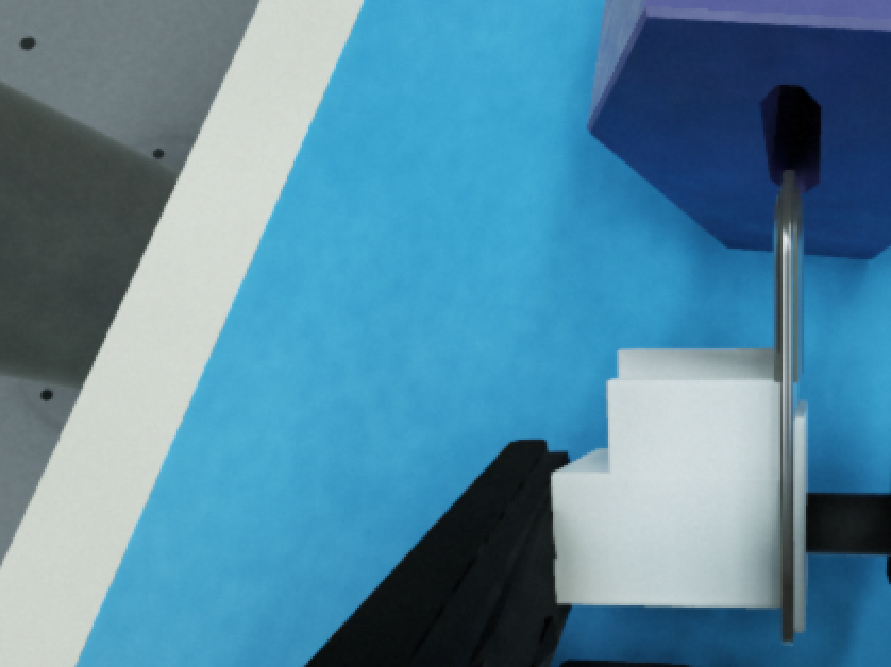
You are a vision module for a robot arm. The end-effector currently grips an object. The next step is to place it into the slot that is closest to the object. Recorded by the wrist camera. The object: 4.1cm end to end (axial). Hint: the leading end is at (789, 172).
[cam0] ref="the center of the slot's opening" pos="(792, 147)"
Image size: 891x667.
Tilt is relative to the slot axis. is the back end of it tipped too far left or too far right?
right
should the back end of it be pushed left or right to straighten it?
left
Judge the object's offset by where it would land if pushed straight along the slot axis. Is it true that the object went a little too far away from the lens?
No
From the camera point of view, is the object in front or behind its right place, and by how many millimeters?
In front, 2.4 mm
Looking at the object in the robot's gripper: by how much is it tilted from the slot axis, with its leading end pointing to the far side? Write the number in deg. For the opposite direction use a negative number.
-13
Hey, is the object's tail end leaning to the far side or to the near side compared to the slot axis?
far side
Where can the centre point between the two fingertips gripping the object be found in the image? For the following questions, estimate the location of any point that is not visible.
(741, 508)
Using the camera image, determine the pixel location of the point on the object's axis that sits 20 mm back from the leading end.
(790, 392)
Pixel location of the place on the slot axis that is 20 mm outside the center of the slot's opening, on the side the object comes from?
(771, 352)
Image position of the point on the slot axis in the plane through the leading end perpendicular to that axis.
(788, 184)
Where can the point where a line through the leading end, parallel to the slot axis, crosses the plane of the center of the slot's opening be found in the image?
(794, 134)
